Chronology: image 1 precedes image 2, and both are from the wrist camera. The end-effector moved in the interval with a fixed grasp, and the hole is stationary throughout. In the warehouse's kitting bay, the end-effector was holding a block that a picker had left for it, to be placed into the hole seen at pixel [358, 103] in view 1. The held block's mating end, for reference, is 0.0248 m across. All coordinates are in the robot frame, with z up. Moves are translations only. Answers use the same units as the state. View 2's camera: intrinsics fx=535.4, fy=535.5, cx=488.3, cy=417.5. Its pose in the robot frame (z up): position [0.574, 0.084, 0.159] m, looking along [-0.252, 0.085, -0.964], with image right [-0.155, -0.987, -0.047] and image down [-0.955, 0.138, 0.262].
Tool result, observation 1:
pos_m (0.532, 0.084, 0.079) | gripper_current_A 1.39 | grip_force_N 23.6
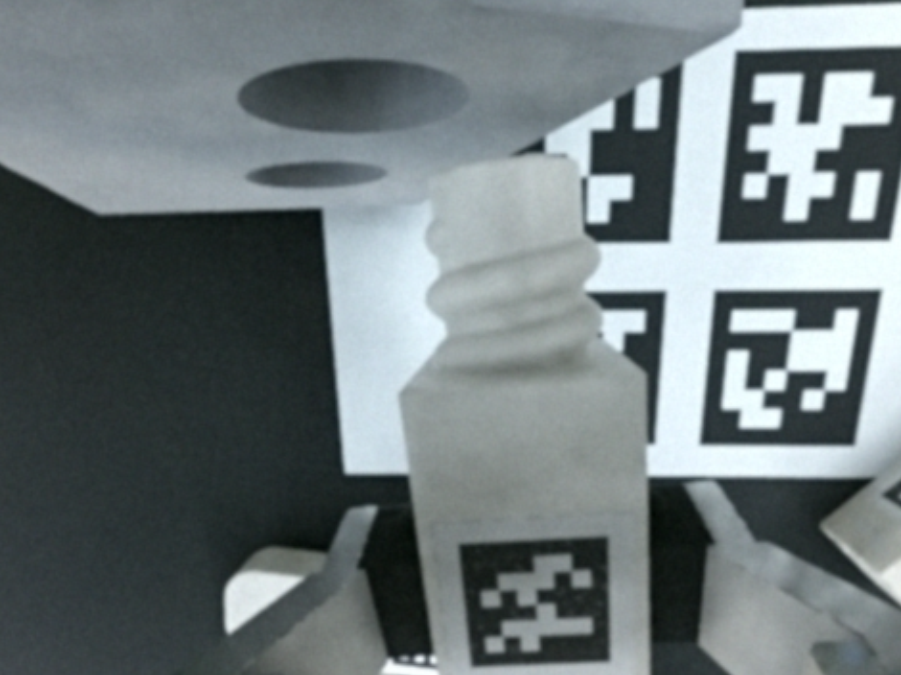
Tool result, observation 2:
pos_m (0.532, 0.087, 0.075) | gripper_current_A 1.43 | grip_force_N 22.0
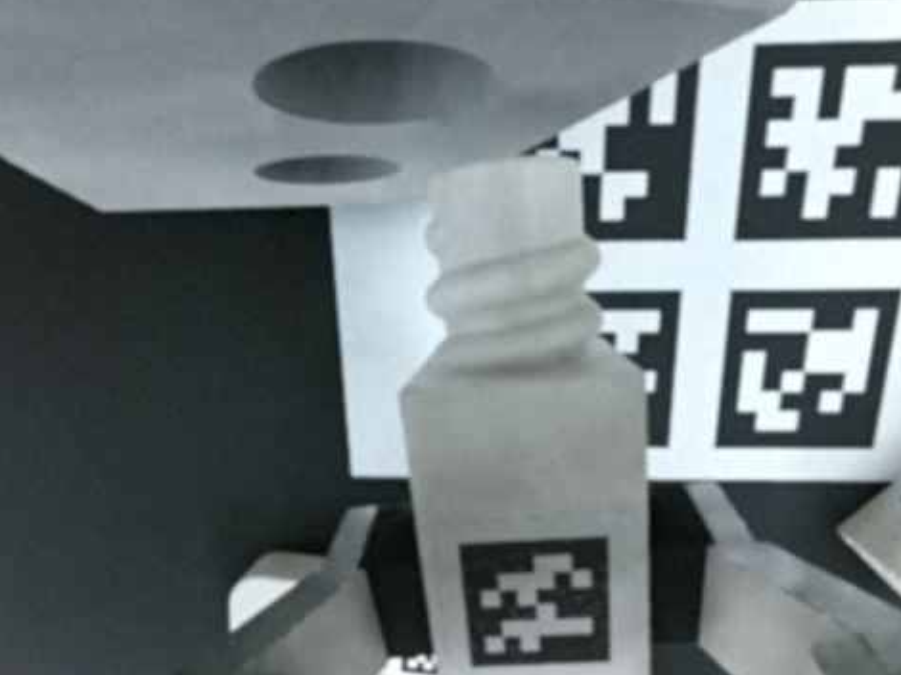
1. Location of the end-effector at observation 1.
(0.532, 0.084, 0.079)
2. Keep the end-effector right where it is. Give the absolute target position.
(0.532, 0.087, 0.075)
